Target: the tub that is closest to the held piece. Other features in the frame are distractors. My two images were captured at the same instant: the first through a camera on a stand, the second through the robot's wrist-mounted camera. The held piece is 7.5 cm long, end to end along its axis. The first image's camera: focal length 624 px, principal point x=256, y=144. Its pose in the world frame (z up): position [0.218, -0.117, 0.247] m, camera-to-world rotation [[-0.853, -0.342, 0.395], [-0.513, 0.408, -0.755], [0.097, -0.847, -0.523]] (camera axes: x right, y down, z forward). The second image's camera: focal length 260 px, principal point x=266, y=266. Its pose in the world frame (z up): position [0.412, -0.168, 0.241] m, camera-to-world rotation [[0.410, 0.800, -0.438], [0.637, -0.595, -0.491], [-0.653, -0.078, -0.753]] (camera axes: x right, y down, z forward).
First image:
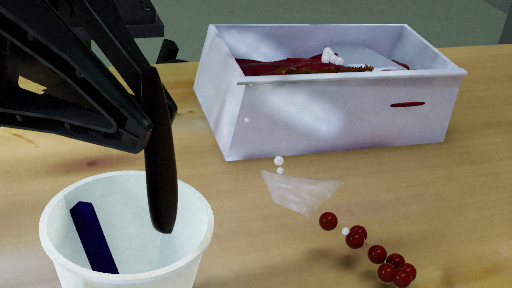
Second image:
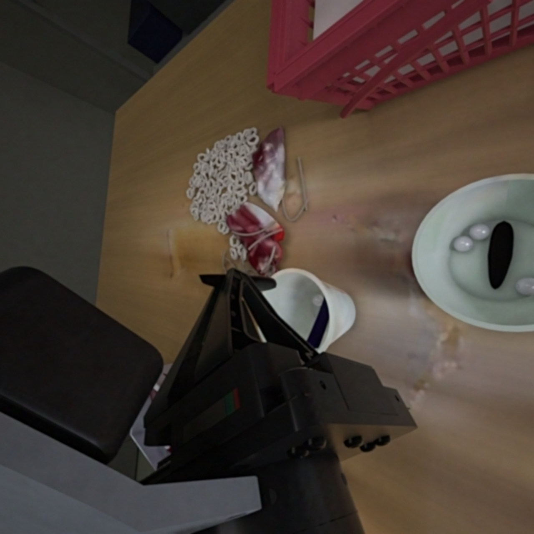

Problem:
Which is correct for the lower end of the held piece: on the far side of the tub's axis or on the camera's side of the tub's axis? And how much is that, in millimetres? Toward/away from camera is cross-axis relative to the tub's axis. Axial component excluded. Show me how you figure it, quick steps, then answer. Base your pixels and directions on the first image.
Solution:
The first image: leading end at x=166, y=230, tub at x=128, y=219
The second image: leading end at x=274, y=284, tub at x=290, y=315
Let g be the gap along the axis, d the offset away from the first image's camera, and s the offset to the right in the first image
s ≈ 15.3 mm
In the first image it looks -5.3 mm out along the axis: 0.78 g + 0.63 d - 0.02 s = -5.3
In the second image it looks -24.7 mm across the axis (down is positive): 0.9 d - 0.44 s = -24.7
Solving: g = 9.7 mm, d = -20.0 mm
So: Camera's side, 20.0 mm
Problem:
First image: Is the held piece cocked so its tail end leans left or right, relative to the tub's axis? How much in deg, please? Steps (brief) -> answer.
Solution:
Leading end at x=166, y=230
50 mm back along its center line: x=156, y=126
If it were straight, that would be at x=169, y=123
The difference has a component of 12.5 px left
At about 2.81 px/mm, that's 12.5 / 2.81 = 4.4 mm
Its tail end leans asin(4.4 / 50) = 5° that way, so its leading end points right
So: Left, 5°
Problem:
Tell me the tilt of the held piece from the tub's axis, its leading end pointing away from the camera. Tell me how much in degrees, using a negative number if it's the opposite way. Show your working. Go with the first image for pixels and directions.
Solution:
If it were straight, the held piece would be seen about 50° from end-on
It's seen about 48° from end-on
Its tail end leans 50 - 48 = 2° towards the camera, so its leading end points away from the camera
So: +2
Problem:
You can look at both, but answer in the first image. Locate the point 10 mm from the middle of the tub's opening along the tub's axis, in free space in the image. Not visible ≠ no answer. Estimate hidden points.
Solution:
x=128, y=200
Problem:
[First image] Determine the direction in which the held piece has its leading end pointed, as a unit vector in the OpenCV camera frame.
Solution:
[-0.02, 0.82, 0.57]
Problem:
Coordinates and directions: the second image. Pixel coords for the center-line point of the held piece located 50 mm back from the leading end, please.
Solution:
x=230, y=281
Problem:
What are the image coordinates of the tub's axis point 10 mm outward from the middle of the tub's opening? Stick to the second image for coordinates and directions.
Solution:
x=282, y=316
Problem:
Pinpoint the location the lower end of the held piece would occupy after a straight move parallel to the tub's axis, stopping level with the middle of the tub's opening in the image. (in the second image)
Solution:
x=281, y=285
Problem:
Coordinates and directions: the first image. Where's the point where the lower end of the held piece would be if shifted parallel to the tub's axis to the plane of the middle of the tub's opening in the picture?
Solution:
x=165, y=249
